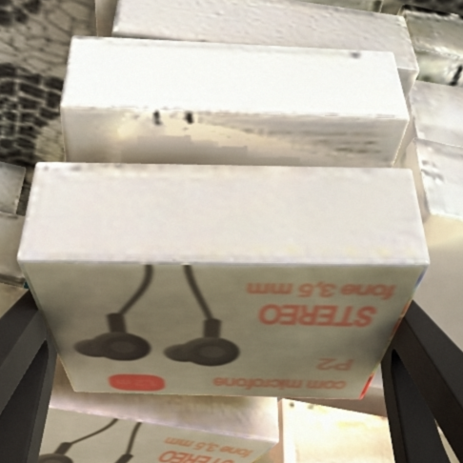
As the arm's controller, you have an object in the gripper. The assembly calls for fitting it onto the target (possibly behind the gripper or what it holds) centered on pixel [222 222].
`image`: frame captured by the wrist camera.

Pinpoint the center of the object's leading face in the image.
(220, 251)

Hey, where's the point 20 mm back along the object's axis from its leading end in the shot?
(218, 332)

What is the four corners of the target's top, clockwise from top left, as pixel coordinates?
(58, 105), (409, 122), (342, 307), (81, 298)

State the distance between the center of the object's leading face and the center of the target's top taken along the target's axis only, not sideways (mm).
9 mm

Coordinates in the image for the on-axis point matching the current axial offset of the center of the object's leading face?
(223, 253)

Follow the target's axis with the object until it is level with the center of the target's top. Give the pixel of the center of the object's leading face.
(220, 220)

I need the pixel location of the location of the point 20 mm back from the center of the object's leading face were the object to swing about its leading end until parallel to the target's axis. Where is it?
(220, 328)

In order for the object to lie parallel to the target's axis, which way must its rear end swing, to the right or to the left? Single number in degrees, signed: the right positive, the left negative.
+1

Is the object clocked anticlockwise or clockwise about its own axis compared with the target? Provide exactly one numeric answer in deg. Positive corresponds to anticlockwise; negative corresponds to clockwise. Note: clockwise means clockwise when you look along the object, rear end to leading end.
+3

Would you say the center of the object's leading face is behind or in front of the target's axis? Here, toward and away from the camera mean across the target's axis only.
in front

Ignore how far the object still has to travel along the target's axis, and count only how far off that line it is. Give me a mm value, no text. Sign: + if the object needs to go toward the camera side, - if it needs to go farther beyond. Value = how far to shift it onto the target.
-1

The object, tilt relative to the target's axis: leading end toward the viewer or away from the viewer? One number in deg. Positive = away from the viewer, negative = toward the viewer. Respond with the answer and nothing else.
-6

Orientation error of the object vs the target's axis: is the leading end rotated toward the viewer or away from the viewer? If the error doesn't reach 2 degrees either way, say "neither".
toward
